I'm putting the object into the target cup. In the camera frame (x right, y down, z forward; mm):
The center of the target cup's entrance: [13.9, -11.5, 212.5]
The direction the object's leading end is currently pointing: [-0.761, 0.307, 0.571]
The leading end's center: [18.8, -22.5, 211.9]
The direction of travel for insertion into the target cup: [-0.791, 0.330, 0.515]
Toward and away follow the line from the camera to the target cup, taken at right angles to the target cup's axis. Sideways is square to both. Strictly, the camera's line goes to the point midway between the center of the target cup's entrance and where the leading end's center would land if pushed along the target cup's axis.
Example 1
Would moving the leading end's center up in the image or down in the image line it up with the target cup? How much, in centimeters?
0.80 cm down
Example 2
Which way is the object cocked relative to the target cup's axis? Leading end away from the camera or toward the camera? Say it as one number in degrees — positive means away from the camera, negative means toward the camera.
3.8
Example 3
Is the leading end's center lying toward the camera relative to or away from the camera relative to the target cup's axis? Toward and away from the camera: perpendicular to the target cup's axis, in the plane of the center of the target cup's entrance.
Away
